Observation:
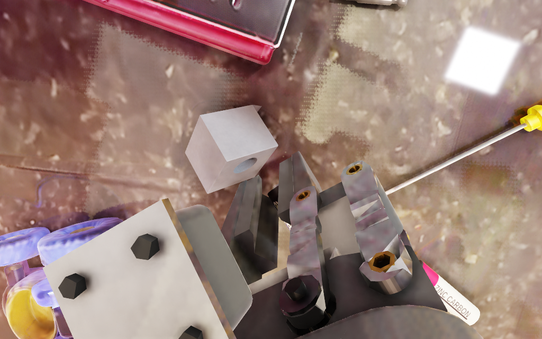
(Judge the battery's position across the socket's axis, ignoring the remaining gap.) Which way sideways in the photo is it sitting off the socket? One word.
right
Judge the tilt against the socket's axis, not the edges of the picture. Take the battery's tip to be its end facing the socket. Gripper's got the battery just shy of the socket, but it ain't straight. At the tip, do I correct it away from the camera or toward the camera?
Away
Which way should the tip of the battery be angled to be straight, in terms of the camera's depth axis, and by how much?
Away from the camera, 7.4°
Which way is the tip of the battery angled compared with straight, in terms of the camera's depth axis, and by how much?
Toward the camera, 7.4°
